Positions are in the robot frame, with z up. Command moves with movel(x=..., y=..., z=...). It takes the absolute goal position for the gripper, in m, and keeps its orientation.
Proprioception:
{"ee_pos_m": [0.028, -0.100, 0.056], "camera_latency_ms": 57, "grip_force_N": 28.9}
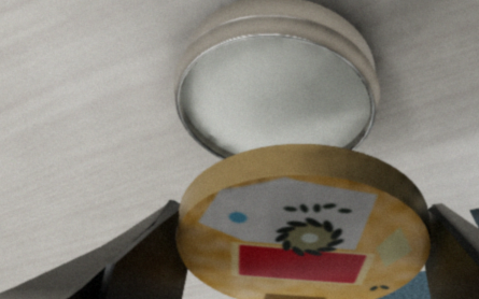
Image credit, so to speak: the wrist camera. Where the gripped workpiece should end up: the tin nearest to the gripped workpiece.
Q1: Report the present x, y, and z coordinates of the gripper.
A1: [0.028, -0.100, 0.056]
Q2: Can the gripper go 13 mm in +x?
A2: movel(x=0.041, y=-0.100, z=0.056)
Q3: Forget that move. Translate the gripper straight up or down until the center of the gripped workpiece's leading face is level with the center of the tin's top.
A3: movel(x=0.028, y=-0.100, z=0.013)
